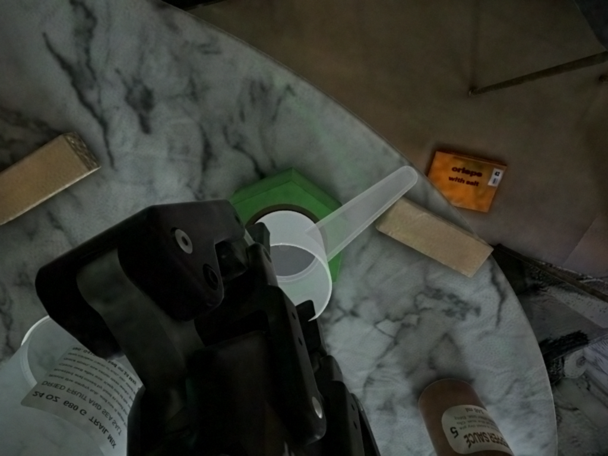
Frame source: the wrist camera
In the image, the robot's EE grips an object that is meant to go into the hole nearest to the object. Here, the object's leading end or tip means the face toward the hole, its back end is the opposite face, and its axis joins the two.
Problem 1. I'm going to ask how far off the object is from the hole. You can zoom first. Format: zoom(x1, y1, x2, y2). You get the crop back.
zoom(230, 170, 360, 300)
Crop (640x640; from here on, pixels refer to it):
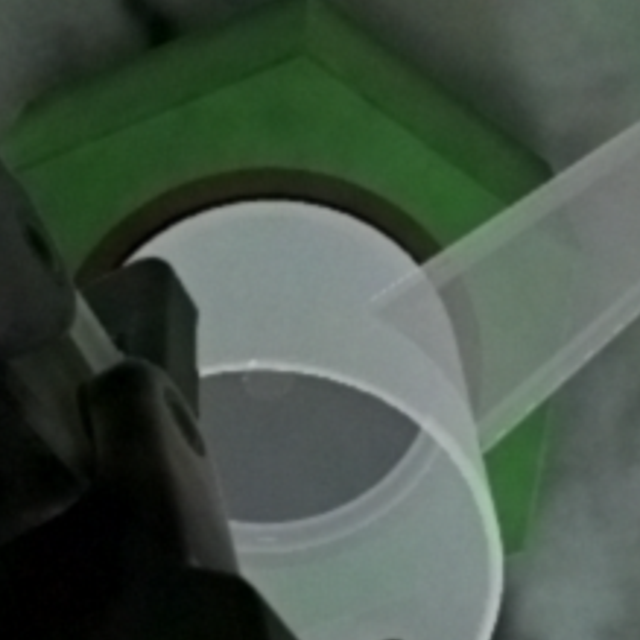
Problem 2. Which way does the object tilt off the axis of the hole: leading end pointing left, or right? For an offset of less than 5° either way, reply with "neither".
neither
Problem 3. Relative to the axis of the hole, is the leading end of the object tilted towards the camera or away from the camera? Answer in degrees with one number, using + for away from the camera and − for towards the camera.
+0.2
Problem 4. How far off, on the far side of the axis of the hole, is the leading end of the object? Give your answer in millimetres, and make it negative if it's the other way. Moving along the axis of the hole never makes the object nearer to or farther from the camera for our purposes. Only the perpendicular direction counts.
-2
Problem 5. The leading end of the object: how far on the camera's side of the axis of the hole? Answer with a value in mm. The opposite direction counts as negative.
+2
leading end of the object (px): (268, 375)
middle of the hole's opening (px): (265, 377)
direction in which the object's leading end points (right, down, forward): [-0.03, -0.37, 0.93]
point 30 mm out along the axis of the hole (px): (254, 497)
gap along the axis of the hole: 3 mm
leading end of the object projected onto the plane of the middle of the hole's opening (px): (269, 363)
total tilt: 0.6°
